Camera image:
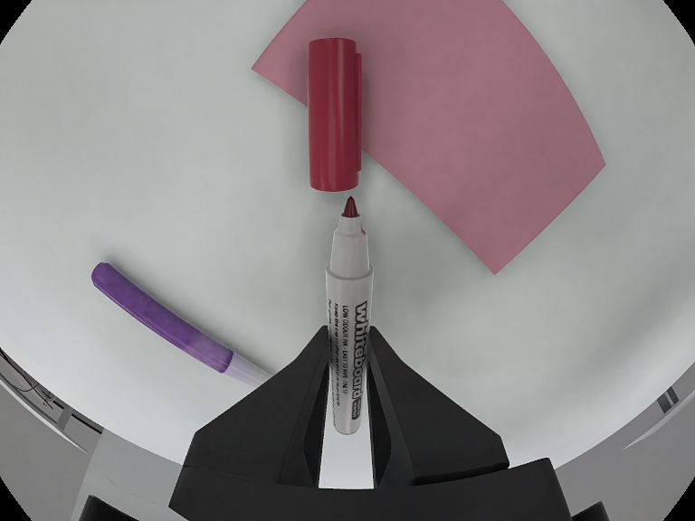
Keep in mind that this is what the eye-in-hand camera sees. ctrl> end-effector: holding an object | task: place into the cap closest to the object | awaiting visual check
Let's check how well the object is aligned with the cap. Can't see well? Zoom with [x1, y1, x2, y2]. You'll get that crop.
[280, 120, 430, 270]
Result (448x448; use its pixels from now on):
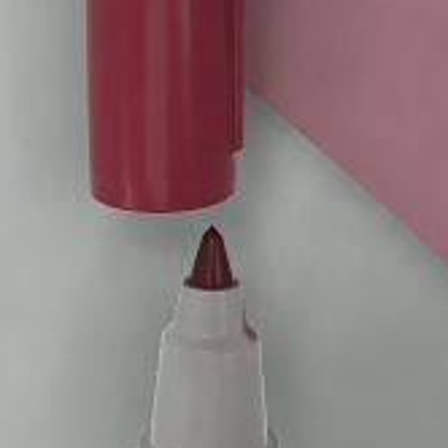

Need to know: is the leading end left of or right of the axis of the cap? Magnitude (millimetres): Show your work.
Leading end at (212,224), cap at (163,189)
Gap along the axis ≈ 2.5 mm
Pushed straight in, it lands at (212,201)
Its miss has a component of 48.7 px right
Scale that way ≈ 9.71 px/mm
Offset = 48.7 / 9.71 = 5.0 mm
So: 5.0 mm right

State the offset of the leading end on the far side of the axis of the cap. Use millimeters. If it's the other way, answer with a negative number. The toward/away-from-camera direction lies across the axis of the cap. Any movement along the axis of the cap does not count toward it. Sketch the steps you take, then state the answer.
Leading end at (212,224), cap at (163,189)
Gap along the axis ≈ 2.5 mm
Pushed straight in, it lands at (212,201)
Its miss has a component of 13.3 px closer to the camera
Scale that way ≈ 3.06 px/mm
Offset = 13.3 / 3.06 = 4.3 mm
So: -4.3

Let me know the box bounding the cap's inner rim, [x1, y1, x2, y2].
[98, 170, 228, 210]

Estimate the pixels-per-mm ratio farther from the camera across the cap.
2.9

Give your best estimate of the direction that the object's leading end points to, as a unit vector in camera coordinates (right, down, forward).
[0.01, -0.89, -0.46]

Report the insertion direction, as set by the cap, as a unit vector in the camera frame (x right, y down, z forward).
[0.00, -0.83, -0.56]
